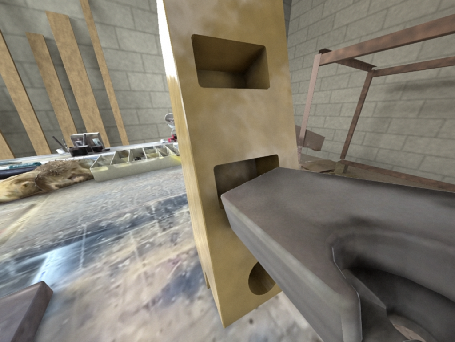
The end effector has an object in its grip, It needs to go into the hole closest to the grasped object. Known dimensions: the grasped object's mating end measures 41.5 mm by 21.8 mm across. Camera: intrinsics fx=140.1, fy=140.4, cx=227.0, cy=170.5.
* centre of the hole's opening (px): x=251, y=179
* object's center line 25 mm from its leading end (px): x=287, y=212
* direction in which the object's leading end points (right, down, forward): [-0.39, -0.12, 0.91]
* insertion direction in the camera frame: [-0.38, -0.05, 0.92]
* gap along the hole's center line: 1.3 mm
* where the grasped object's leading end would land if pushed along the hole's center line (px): x=253, y=195
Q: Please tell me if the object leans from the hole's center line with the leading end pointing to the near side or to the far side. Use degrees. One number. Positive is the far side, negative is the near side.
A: -2
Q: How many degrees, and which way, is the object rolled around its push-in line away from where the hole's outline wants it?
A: 12° counterclockwise.
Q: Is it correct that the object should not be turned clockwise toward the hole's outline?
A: No
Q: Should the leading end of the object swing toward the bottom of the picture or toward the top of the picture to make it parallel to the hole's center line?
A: down
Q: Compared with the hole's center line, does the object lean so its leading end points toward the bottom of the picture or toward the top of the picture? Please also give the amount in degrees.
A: 3° up
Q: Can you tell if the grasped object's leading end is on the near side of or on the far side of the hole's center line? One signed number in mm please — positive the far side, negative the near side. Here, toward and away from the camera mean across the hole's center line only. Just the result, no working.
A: 4.2
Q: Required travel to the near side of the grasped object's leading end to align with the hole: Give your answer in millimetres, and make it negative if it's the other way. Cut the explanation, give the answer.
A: 4.2
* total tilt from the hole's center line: 4°
